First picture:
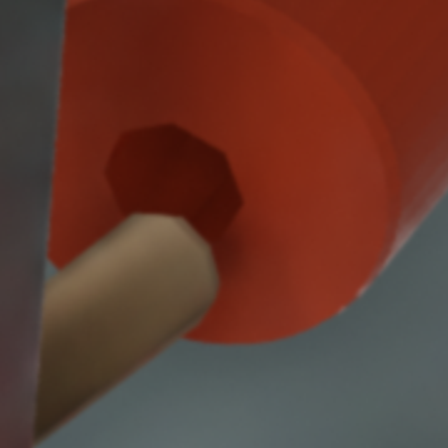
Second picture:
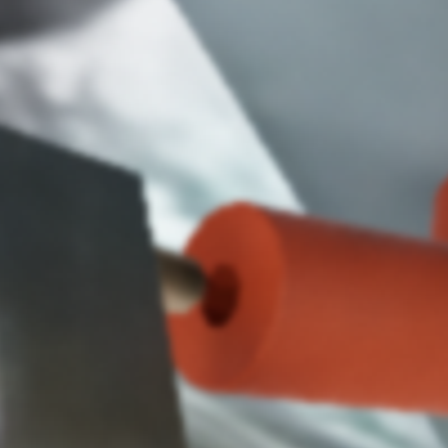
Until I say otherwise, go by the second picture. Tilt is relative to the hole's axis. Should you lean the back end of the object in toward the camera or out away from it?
away

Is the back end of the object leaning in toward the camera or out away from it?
toward

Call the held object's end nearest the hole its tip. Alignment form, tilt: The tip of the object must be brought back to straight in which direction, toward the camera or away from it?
The tip must be brought back 14° toward the camera.

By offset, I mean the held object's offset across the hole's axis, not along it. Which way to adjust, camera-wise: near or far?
Near.

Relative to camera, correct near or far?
Near

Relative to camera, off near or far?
Far

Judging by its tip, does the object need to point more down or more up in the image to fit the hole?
up

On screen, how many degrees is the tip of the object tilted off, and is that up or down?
7°, down

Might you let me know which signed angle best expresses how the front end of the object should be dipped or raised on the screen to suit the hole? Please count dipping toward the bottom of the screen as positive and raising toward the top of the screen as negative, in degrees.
-7°
